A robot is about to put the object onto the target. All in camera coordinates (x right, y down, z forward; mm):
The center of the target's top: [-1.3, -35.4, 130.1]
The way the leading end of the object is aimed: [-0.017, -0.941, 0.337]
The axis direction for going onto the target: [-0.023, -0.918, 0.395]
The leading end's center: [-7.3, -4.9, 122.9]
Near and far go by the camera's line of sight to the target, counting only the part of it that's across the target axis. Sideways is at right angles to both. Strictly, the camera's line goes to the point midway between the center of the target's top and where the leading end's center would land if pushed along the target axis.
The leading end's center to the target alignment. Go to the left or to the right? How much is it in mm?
right, 7 mm

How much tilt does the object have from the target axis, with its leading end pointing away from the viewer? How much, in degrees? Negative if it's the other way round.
-4

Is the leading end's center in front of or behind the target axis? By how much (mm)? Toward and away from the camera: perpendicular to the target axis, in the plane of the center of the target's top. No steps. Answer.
behind, 6 mm
